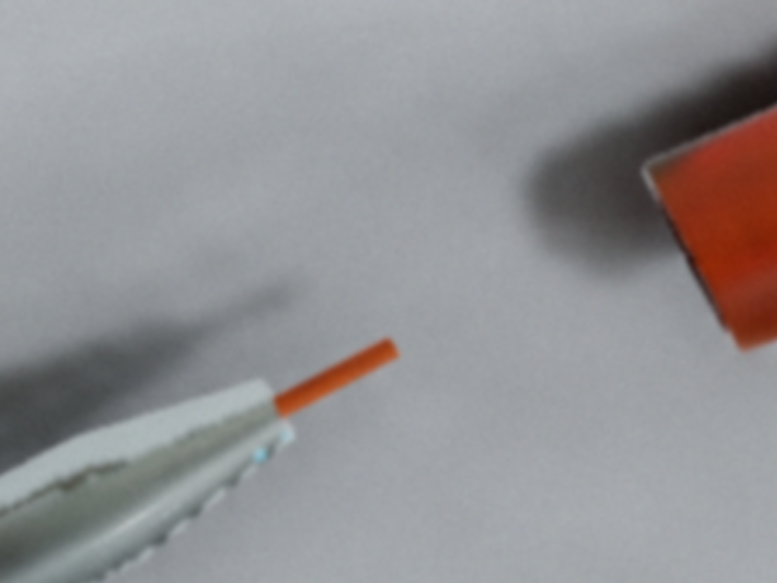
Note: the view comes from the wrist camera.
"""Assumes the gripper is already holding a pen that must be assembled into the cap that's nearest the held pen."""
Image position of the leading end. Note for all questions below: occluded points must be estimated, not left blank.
(394, 345)
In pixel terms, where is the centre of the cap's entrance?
(689, 258)
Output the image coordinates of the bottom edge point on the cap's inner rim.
(728, 333)
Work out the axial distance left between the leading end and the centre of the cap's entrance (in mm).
17.3
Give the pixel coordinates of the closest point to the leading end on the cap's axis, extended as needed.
(415, 371)
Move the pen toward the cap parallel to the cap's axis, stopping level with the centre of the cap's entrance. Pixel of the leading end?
(675, 227)
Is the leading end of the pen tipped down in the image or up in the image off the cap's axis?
up
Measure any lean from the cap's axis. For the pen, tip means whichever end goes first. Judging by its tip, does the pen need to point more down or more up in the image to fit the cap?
down
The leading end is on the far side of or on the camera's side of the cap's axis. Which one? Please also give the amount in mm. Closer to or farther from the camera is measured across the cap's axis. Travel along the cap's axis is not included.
Unclear from this view: probably between 16.0 mm to the camera's side and 7.0 mm to the far side. A closer look or another angle would help.
